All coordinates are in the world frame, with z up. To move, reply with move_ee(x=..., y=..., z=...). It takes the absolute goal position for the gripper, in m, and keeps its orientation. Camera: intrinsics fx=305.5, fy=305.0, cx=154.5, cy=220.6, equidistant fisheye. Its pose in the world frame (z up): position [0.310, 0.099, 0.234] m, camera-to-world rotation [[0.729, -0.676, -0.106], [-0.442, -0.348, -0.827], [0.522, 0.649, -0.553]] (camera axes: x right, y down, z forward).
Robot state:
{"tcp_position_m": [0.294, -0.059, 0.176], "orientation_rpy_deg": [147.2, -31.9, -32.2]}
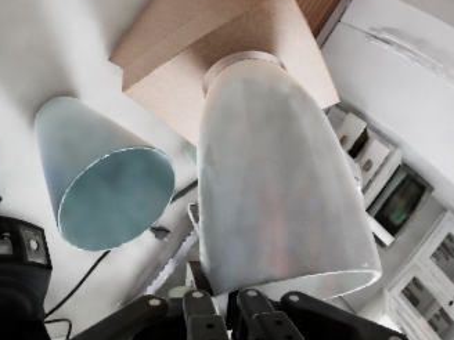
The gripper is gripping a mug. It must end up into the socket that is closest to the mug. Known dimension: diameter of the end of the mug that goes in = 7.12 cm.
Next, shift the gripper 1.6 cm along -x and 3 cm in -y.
move_ee(x=0.278, y=-0.089, z=0.176)
